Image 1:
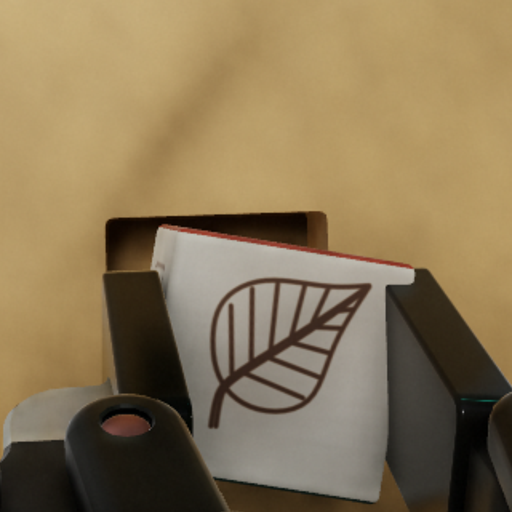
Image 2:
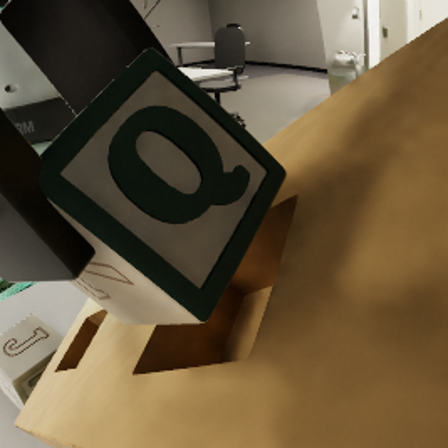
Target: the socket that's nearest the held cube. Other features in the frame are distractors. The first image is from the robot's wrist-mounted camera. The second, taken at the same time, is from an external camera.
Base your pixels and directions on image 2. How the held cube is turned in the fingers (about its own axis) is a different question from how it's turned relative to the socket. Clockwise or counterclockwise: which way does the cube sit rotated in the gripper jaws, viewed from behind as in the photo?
Clockwise

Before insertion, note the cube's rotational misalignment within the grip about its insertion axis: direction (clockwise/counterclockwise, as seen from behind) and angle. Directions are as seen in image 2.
Clockwise, 10°

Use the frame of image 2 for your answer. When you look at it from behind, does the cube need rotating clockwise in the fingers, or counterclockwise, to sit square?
counterclockwise

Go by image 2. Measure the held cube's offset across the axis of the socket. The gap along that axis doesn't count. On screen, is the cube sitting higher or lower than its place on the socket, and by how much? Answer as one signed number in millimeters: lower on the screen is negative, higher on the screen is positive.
+3 mm

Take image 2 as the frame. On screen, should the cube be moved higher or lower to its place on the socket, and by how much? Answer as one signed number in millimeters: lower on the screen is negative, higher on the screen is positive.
-3 mm

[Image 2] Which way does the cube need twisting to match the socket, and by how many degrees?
Counterclockwise, 11°

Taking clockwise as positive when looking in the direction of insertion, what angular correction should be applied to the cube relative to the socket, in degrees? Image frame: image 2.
-11°
